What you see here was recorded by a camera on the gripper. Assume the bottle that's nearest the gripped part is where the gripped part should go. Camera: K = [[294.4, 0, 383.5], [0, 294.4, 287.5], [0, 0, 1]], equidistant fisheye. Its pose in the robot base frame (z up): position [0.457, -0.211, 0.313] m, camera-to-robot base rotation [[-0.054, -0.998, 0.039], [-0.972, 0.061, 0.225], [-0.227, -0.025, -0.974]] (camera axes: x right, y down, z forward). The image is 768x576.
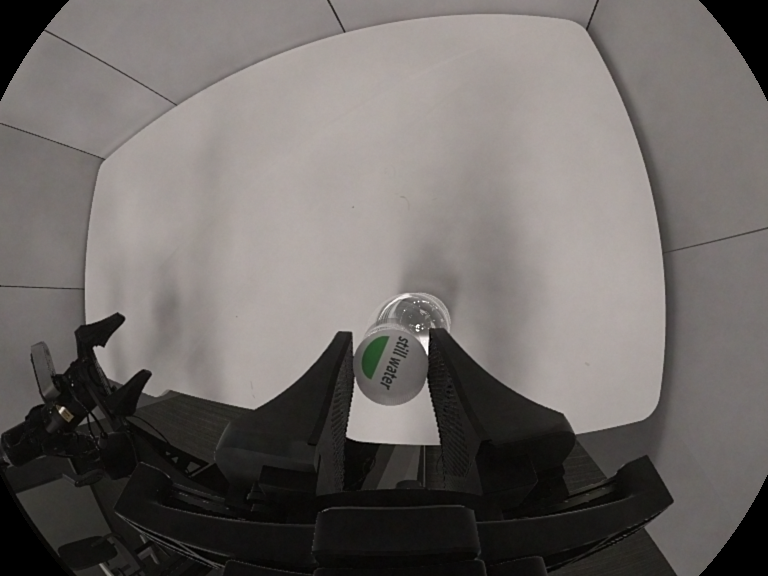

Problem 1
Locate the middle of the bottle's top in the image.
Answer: [383, 354]

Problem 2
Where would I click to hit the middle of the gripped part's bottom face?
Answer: [390, 371]

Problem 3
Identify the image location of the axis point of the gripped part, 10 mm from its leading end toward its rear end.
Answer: [390, 363]

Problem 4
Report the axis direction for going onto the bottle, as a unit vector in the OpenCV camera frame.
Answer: [0.23, 0.03, 0.97]

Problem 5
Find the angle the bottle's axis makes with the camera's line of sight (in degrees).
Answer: 17 degrees

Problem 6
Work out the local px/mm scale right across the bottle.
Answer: 2.1

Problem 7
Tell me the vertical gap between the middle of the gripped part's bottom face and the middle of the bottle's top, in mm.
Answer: 11 mm

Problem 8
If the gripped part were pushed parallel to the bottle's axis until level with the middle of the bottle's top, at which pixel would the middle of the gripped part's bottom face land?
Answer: [395, 365]

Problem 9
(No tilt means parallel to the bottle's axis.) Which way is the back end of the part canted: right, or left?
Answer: It's canted right.

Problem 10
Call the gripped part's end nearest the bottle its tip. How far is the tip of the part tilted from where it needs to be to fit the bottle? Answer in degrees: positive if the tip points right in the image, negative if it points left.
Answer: -9°

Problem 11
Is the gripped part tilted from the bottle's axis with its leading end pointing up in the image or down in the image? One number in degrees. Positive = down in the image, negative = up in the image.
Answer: +36

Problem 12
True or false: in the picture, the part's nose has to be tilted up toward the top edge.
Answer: True

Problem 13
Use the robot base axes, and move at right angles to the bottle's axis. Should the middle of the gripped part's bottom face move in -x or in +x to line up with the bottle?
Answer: +x

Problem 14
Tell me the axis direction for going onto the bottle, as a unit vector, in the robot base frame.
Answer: [0.00, 0.00, -1.00]

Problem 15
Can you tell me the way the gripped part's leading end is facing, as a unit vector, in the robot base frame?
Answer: [-0.57, 0.18, -0.80]

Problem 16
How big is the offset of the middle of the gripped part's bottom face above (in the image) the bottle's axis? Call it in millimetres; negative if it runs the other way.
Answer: -5

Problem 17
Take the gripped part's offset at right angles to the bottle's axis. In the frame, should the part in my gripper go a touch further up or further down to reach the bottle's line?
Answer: up
